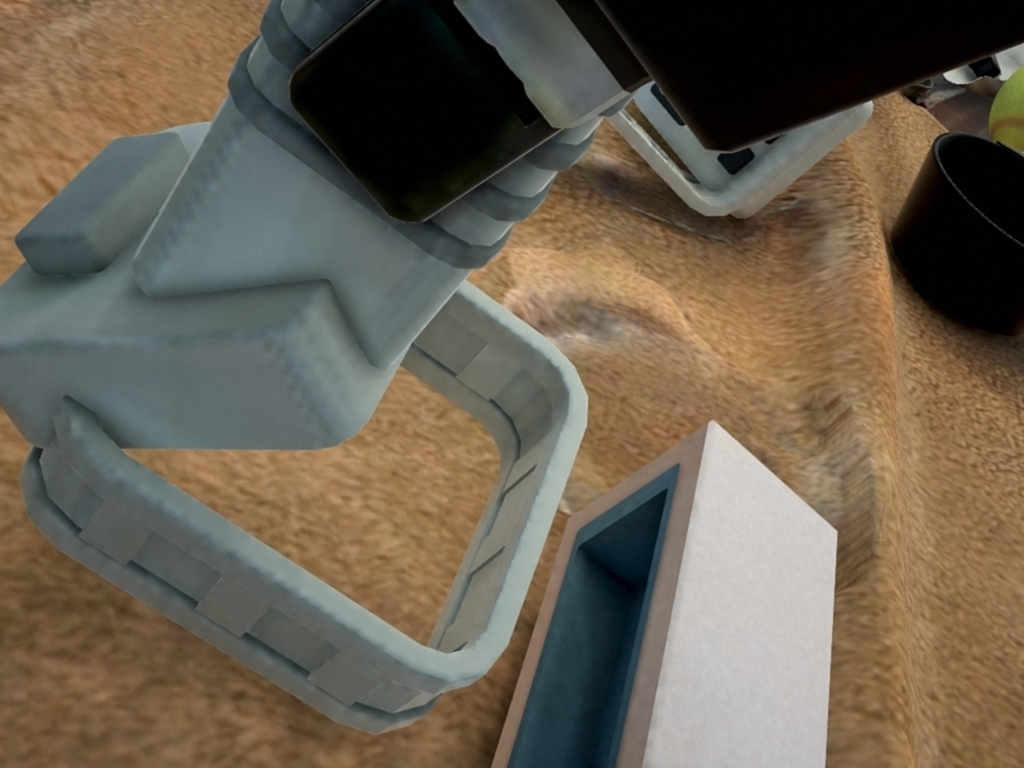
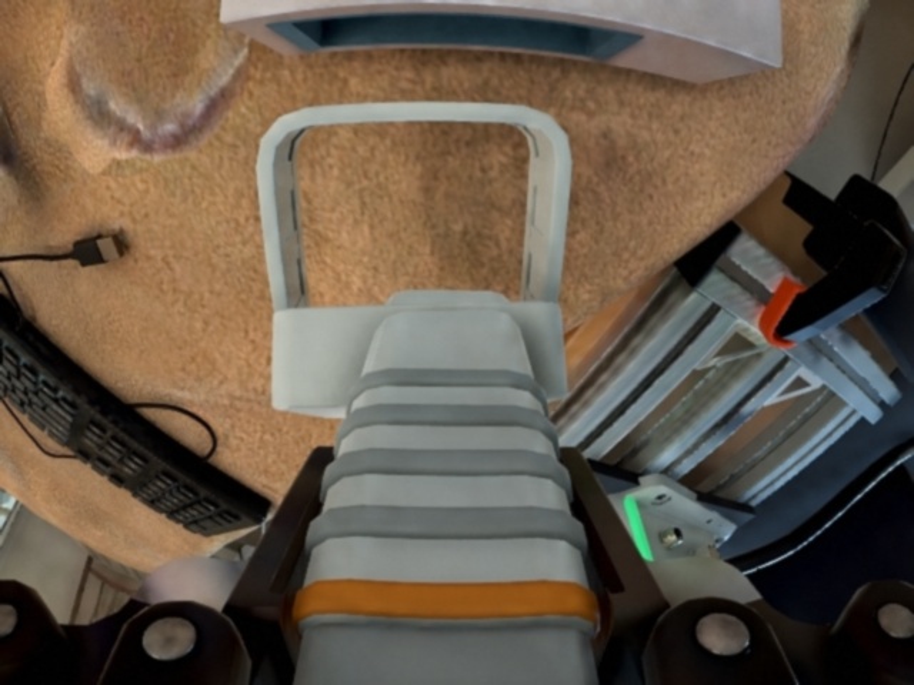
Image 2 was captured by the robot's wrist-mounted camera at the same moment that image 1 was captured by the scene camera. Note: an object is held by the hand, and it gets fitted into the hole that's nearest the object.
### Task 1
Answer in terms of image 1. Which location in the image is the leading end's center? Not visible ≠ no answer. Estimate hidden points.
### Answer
x=513, y=555

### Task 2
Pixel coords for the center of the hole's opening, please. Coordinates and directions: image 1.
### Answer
x=583, y=665

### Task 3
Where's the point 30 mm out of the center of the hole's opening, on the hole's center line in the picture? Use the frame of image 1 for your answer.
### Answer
x=453, y=561

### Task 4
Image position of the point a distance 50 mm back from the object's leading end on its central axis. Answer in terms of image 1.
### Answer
x=272, y=393

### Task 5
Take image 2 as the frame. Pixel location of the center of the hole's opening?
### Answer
x=454, y=30

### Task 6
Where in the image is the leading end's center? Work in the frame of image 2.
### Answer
x=414, y=103

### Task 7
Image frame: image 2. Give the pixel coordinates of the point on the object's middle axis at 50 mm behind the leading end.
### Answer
x=415, y=285

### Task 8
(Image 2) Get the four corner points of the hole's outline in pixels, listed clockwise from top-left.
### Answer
x=290, y=23, x=618, y=33, x=588, y=55, x=321, y=46

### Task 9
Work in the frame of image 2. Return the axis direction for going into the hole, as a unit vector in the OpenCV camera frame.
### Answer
[0.04, -0.92, -0.39]

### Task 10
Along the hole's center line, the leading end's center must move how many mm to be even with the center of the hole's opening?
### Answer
20.3 mm

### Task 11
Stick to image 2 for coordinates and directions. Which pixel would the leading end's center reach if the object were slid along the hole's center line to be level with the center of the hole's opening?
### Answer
x=417, y=29

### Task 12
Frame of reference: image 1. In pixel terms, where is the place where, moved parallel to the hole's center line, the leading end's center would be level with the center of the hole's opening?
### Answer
x=597, y=623

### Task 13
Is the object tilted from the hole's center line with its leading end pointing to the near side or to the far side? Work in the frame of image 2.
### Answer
Near side

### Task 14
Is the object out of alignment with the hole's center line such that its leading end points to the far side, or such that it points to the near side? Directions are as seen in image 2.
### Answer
Near side

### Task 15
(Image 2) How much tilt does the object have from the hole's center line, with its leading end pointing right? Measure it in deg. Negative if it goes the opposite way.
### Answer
-1

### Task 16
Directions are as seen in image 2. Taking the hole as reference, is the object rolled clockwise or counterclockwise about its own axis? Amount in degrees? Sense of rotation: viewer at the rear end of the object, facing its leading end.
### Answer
Clockwise, 6°

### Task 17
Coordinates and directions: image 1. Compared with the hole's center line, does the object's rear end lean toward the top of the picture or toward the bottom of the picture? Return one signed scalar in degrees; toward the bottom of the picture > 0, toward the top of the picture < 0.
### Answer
5

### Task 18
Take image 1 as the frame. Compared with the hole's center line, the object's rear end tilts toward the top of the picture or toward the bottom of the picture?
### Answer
Down
